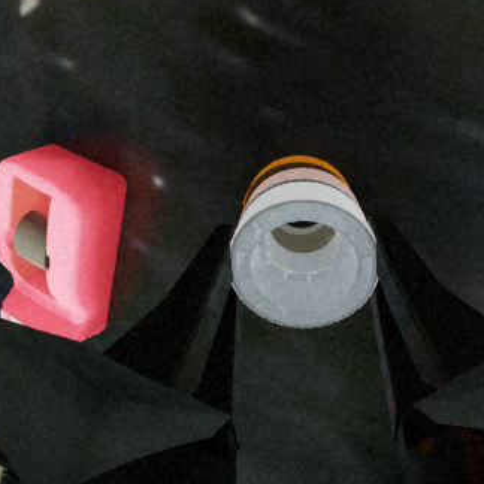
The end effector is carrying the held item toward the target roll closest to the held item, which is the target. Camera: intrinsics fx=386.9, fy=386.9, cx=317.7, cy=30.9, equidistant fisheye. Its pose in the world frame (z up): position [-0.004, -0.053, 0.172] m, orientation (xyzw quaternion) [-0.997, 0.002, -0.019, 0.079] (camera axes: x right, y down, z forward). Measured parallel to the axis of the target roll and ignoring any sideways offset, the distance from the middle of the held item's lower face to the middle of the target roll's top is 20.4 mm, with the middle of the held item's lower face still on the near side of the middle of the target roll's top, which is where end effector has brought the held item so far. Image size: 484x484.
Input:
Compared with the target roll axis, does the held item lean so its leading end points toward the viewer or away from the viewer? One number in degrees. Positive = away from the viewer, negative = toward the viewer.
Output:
0
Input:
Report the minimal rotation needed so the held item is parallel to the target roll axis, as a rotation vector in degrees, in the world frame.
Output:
[0, 0, 0]
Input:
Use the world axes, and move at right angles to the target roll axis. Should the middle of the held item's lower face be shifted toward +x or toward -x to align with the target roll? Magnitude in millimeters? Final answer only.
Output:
-x, 0.3 mm
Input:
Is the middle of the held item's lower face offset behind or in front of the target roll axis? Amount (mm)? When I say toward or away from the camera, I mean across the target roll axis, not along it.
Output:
in front, 7.2 mm
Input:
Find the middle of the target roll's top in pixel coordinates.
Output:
[303, 239]
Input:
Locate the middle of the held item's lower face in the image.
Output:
[303, 242]
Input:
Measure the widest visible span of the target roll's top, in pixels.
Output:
132 px
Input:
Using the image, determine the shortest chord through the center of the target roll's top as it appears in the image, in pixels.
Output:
117 px
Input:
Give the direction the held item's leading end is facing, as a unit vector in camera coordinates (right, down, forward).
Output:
[-0.04, 0.16, 0.99]
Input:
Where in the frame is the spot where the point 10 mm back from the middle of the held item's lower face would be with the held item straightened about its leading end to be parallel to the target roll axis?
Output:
[303, 257]
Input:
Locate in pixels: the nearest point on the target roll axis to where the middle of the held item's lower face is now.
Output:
[303, 265]
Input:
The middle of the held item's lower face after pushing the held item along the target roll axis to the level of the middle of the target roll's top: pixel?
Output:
[303, 220]
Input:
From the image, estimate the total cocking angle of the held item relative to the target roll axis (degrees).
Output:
0 degrees
